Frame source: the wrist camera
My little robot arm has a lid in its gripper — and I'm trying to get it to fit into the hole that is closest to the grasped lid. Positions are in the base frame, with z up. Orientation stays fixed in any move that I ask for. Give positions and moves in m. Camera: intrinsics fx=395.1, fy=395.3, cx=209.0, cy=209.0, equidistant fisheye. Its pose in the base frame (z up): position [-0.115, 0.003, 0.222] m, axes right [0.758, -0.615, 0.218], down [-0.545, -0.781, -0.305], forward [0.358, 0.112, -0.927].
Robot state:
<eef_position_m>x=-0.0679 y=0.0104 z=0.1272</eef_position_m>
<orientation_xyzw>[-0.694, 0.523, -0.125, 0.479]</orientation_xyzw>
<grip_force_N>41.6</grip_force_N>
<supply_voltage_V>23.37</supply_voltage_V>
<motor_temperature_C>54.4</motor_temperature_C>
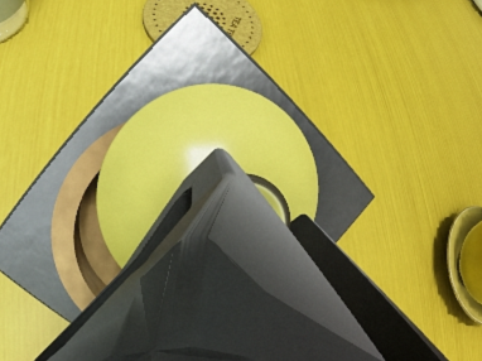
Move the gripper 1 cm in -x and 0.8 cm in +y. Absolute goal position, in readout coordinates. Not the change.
x=-0.0779 y=0.0184 z=0.1272
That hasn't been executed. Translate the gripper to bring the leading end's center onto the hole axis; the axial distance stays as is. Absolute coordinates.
x=-0.0839 y=0.0028 z=0.1175
